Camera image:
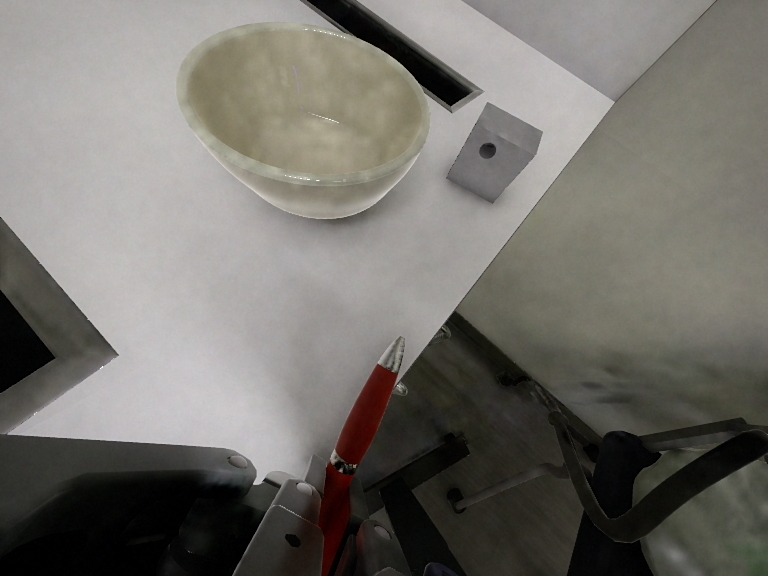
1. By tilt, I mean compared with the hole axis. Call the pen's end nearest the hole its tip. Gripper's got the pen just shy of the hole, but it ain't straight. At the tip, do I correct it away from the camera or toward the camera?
Away
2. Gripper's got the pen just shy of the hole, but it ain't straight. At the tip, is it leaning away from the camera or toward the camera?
Toward
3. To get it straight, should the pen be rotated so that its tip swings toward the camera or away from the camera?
Away from the camera
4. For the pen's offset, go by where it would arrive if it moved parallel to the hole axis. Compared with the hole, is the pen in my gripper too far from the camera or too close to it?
It's too close to the camera.
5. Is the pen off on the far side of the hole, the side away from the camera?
No
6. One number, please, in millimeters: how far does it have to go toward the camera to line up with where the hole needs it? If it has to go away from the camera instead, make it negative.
-6.0 mm
